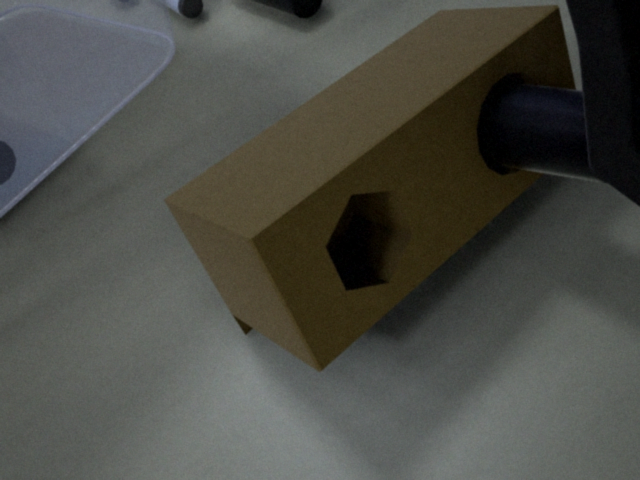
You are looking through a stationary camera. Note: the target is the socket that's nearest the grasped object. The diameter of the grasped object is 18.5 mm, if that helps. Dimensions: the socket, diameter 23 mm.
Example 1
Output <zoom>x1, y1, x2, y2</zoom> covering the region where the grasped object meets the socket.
<zoom>430, 30, 620, 220</zoom>
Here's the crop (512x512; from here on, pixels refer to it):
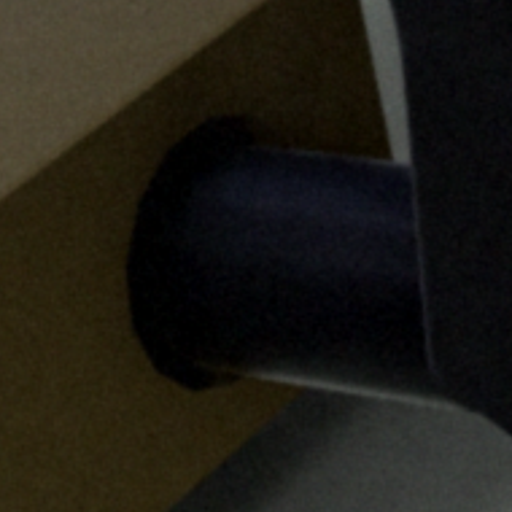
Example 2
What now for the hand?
It's lined up and straight, so guide it straight in.
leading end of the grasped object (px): [223, 257]
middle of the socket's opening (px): [221, 254]
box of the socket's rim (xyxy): [127, 115, 308, 389]
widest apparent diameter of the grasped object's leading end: 223 px
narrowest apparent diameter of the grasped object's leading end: 143 px
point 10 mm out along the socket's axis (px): [322, 267]
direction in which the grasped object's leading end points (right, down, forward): [-0.57, -0.24, 0.79]
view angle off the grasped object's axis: 51°
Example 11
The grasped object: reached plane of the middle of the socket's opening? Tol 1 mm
yes
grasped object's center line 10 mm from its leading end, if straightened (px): [323, 270]
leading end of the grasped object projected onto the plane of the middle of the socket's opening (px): [219, 257]
